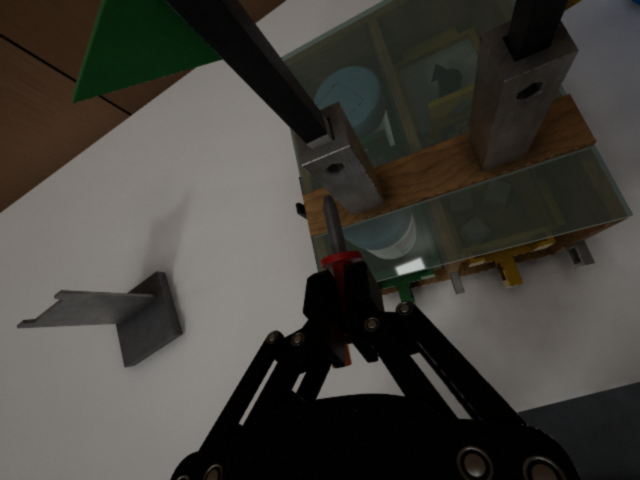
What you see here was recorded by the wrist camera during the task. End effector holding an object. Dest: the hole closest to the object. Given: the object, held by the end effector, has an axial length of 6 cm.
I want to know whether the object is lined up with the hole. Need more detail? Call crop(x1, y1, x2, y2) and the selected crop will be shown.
crop(240, 130, 380, 270)
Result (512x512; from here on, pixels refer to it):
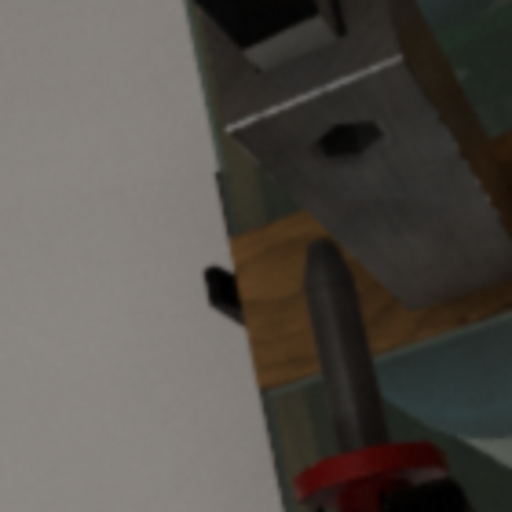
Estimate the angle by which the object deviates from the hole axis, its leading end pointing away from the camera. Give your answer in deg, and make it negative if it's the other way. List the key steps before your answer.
Leading end at (319, 243)
30 mm back along its center line: (374, 489)
If it were straight, that would be at (376, 488)
The difference has a component of 0.8 px farther from the camera
At about 1.9 px/mm, that's 0.8 / 1.9 = 0.4 mm
Its rear end leans asin(0.4 / 30) = 1° that way, so its leading end points closer to the camera
So: -1
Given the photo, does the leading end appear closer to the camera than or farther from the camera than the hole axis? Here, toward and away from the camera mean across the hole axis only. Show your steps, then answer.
Leading end at (319, 243), hole at (350, 143)
Gap along the axis ≈ 6.5 mm
Pushed straight in, it lands at (308, 195)
Its miss has a component of 39.3 px farther from the camera
Scale that way ≈ 4.2 px/mm
Offset = 39.3 / 4.2 = 9.4 mm
So: farther
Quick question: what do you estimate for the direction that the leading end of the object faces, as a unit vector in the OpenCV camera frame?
[-0.19, -0.94, 0.28]
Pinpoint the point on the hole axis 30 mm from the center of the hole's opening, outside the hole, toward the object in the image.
(412, 397)
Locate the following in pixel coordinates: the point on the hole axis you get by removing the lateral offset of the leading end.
(363, 195)
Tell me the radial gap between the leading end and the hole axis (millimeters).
11.1
